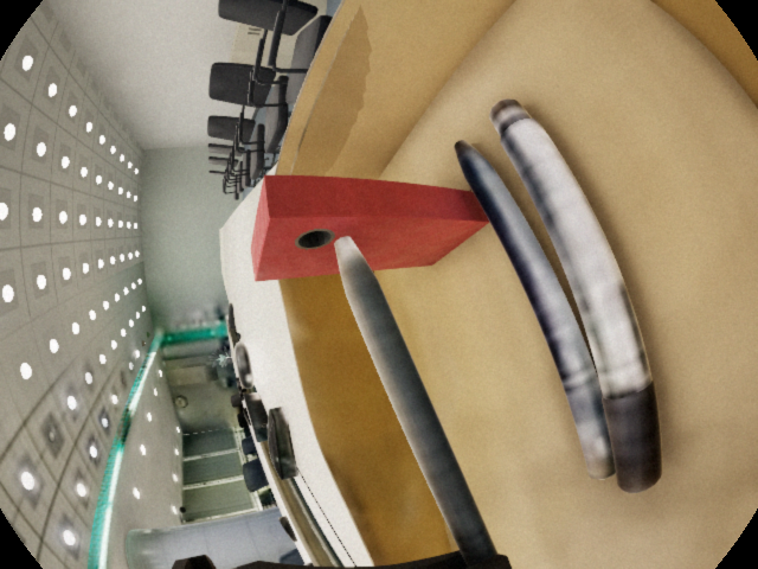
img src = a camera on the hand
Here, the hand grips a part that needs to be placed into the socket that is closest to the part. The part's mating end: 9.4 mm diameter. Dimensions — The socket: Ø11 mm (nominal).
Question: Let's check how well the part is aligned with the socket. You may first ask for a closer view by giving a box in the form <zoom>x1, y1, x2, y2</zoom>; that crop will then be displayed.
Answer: <zoom>270, 190, 410, 330</zoom>
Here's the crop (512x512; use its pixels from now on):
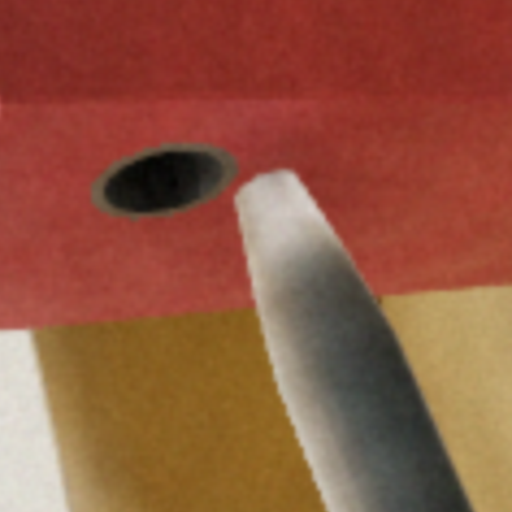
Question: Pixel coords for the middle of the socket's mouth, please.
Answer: (164, 182)
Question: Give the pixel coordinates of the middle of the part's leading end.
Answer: (265, 189)
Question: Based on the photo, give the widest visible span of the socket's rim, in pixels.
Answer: 123
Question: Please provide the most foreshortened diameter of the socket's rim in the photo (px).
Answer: 57
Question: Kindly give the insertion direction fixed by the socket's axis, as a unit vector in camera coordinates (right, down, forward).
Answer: [-0.27, -0.92, 0.28]
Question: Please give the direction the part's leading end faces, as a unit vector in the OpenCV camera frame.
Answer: [-0.39, -0.88, 0.26]
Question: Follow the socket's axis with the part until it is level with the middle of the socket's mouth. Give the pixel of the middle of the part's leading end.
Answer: (257, 156)
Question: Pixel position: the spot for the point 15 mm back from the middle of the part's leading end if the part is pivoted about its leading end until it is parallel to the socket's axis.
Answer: (306, 345)
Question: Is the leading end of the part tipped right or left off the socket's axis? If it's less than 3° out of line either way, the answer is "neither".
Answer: Left
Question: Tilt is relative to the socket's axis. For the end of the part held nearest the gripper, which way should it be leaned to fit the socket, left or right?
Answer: left
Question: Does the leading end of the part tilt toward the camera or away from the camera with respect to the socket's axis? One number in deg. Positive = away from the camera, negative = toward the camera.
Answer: 0
